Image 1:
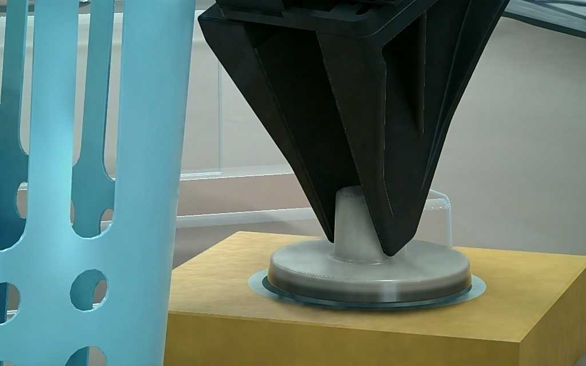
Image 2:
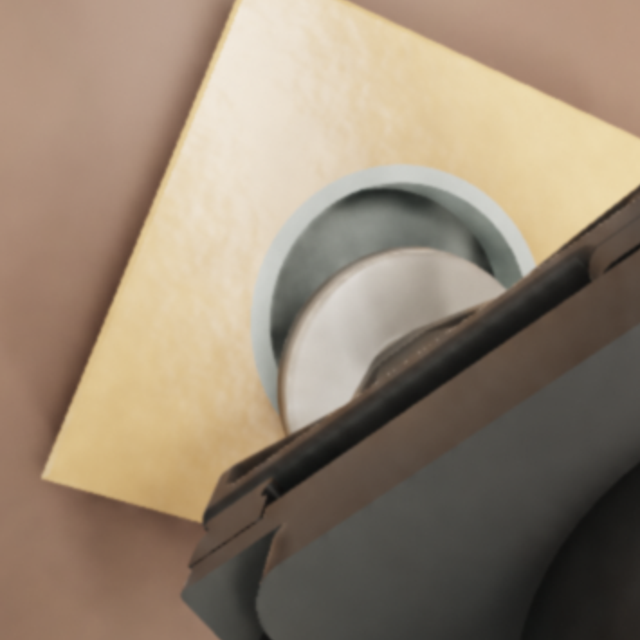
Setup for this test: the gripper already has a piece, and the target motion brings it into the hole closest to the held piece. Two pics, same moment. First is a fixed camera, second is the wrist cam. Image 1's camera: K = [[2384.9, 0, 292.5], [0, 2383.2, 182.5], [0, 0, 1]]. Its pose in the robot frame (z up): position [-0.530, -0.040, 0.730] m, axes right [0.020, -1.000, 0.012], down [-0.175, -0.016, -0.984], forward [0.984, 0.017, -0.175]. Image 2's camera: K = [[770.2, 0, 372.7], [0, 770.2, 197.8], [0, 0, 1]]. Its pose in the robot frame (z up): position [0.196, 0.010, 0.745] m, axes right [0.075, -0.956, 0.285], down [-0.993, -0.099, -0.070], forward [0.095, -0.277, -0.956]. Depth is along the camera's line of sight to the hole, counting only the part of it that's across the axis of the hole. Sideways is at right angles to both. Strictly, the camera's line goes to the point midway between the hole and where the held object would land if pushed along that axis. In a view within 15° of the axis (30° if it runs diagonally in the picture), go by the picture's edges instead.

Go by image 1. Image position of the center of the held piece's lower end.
[369, 279]
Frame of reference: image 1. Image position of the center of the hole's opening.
[366, 283]
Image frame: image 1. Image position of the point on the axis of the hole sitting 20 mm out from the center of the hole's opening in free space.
[368, 219]
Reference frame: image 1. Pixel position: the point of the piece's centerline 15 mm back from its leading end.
[370, 230]
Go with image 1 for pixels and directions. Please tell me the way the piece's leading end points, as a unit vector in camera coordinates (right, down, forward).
[-0.01, 0.98, 0.19]
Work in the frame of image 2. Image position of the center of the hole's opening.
[405, 318]
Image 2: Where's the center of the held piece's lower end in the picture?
[410, 380]
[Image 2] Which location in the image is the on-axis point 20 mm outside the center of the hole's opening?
[436, 325]
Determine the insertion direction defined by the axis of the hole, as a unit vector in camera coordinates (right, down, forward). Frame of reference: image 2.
[-0.28, 0.07, 0.96]
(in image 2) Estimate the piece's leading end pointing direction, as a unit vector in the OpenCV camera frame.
[-0.28, 0.05, 0.96]
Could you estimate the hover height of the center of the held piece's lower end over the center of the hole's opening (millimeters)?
4 mm
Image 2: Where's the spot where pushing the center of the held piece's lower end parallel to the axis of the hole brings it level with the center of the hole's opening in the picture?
[403, 377]
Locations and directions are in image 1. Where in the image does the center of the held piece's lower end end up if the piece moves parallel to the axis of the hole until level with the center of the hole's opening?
[369, 293]
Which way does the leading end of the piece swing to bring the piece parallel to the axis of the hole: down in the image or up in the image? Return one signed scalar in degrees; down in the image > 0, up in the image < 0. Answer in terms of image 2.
+1
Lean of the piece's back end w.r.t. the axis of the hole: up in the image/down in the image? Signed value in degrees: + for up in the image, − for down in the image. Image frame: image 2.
-1
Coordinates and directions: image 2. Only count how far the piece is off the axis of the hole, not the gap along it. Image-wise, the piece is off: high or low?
Low
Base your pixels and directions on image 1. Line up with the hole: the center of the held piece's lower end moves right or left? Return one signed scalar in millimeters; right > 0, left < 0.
-1
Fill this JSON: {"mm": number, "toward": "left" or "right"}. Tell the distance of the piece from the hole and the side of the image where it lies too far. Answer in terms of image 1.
{"mm": 1, "toward": "right"}
